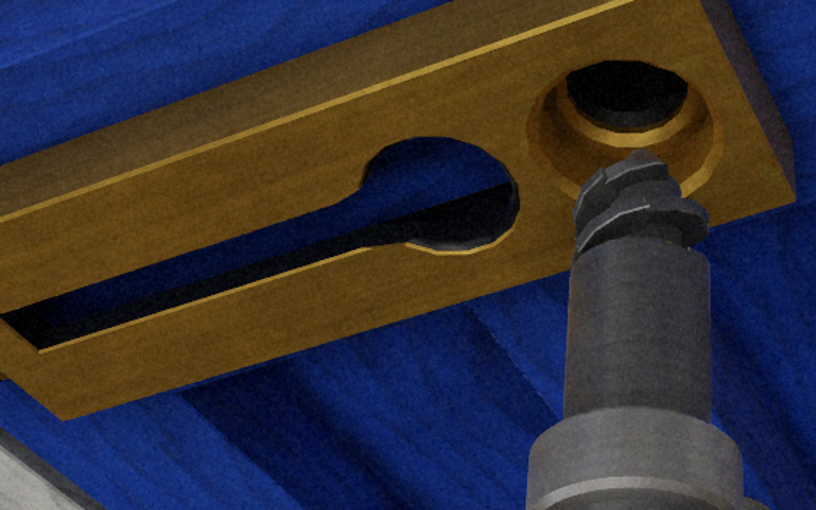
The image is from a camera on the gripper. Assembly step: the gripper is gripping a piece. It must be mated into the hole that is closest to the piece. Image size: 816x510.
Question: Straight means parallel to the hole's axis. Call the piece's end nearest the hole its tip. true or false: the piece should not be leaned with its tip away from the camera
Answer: false

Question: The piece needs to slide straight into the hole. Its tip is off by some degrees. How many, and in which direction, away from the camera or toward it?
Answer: 8 degrees, toward the camera.

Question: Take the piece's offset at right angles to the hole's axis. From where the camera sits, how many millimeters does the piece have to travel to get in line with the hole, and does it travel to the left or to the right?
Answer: 2 mm, to the left

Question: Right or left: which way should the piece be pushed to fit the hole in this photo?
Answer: It should be pushed to the left.

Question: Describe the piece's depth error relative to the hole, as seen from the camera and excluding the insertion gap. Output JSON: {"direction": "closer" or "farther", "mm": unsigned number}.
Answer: {"direction": "closer", "mm": 9}

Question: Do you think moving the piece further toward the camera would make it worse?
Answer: Yes
